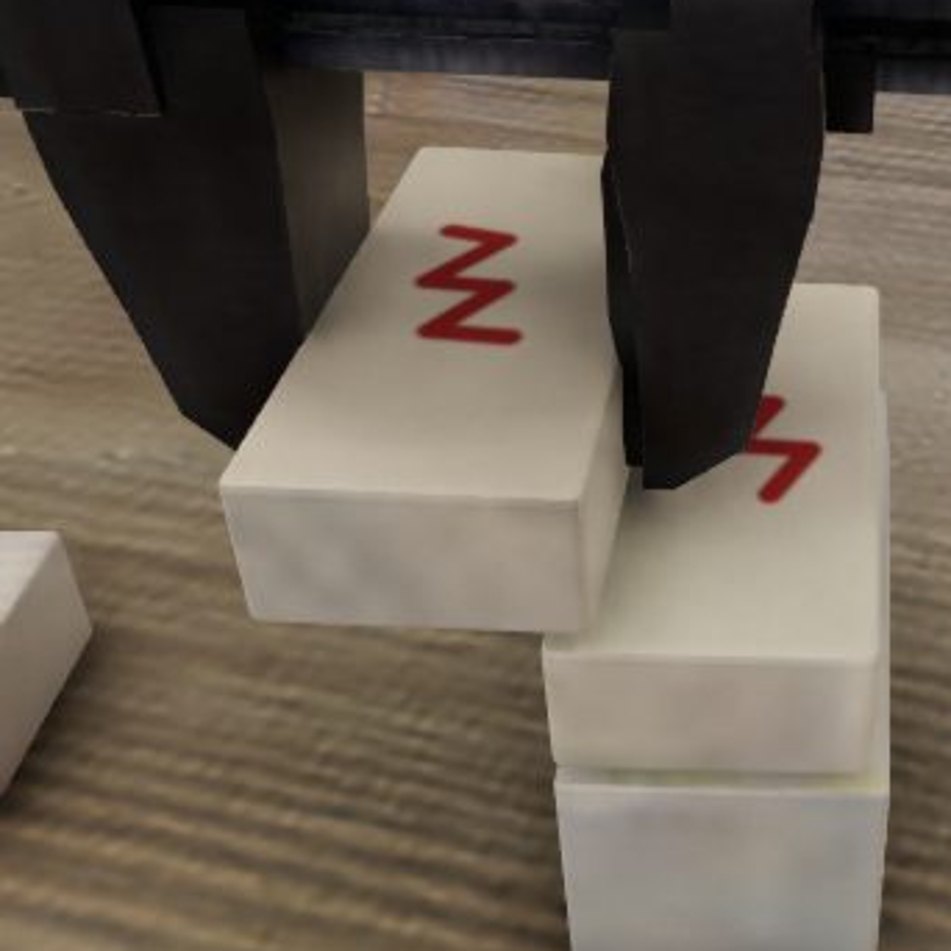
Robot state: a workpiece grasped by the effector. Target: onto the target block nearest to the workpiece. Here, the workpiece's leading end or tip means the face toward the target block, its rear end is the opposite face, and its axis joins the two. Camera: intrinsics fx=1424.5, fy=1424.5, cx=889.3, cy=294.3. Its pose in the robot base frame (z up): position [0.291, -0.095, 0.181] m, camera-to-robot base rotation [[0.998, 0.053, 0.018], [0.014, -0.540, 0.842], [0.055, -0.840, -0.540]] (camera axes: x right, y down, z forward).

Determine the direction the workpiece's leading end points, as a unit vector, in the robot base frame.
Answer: [0.00, -0.01, -1.00]
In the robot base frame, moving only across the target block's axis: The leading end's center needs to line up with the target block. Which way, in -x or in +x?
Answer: +x
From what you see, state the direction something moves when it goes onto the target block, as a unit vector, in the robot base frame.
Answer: [0.00, 0.00, -1.00]
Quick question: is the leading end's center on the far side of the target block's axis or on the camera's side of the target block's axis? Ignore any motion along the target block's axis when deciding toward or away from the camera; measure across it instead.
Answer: far side
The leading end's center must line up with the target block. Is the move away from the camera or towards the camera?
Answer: towards
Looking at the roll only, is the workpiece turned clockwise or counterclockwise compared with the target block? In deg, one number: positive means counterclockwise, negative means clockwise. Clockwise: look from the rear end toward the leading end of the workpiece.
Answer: 0
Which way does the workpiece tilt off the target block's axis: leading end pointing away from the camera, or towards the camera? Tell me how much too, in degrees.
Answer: 0°
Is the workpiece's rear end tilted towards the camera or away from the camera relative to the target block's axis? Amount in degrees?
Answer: 0°
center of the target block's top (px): [739, 434]
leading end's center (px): [499, 416]
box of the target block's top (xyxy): [534, 271, 883, 664]
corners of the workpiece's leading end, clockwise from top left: [434, 258], [678, 270], [592, 639], [242, 625]
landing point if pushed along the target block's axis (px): [500, 421]
